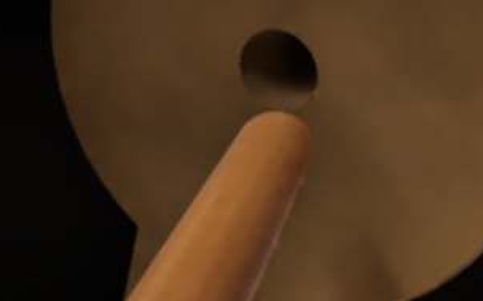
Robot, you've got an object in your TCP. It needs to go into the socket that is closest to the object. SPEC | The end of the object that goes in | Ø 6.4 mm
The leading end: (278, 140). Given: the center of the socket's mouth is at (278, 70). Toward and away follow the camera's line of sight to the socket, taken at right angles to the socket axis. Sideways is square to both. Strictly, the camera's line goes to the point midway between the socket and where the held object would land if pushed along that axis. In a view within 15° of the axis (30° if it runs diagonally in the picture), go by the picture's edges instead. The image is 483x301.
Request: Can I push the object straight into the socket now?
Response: No. Swing the object's tail end 10 deg toward the top of the picture and 12 deg to the far side, pivoting on its leading end. Move the object 4.4 mm toward the top of the picture and 4.0 mm to the far side. Then slide it straight in.
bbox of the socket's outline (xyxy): [239, 29, 317, 111]
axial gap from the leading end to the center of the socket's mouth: 11.1 mm
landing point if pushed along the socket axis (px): (342, 87)
